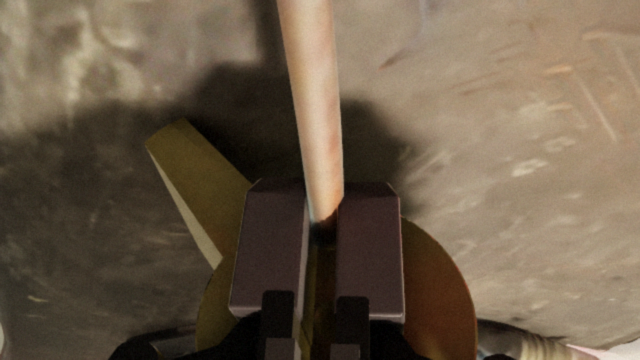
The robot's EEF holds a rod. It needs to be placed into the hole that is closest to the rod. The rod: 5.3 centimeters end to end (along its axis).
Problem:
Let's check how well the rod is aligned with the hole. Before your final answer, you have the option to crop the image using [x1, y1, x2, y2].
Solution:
[180, 90, 450, 360]
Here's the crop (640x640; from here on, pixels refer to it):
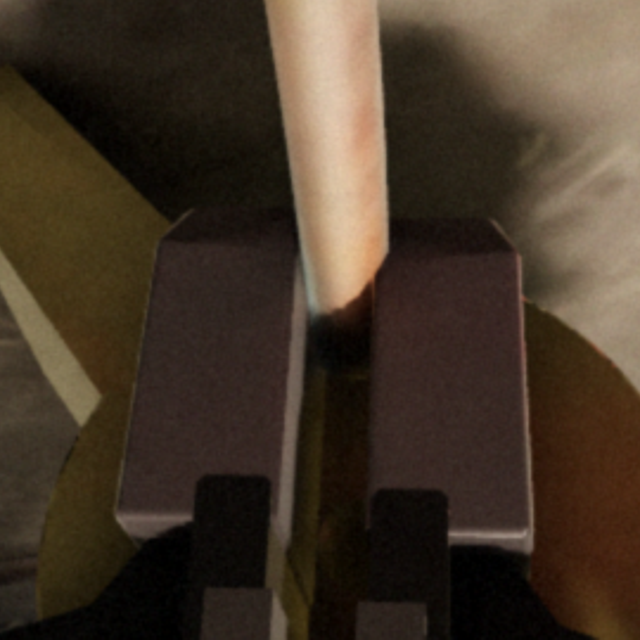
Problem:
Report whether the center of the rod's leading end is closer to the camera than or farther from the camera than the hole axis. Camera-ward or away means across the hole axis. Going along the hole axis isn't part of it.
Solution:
farther
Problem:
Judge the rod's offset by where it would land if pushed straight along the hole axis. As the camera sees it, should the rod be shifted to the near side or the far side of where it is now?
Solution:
the near side
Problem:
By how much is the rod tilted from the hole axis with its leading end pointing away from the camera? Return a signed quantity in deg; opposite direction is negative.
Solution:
-1
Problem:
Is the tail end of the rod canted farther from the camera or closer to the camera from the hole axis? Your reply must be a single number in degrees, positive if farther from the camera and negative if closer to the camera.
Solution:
1
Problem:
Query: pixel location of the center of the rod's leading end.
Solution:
(353, 361)
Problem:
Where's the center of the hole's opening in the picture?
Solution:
(365, 546)
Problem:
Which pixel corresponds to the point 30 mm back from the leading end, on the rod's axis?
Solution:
(322, 70)
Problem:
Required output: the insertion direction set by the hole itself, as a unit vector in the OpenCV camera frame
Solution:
[0.06, 0.54, 0.84]
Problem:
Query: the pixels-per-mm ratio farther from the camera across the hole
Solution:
13.7
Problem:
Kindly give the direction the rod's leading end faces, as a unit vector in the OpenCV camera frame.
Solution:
[0.06, 0.55, 0.83]
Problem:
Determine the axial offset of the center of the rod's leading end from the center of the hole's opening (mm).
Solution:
14 mm
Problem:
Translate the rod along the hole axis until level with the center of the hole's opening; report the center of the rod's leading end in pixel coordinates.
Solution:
(362, 444)
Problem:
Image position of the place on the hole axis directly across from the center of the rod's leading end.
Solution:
(356, 472)
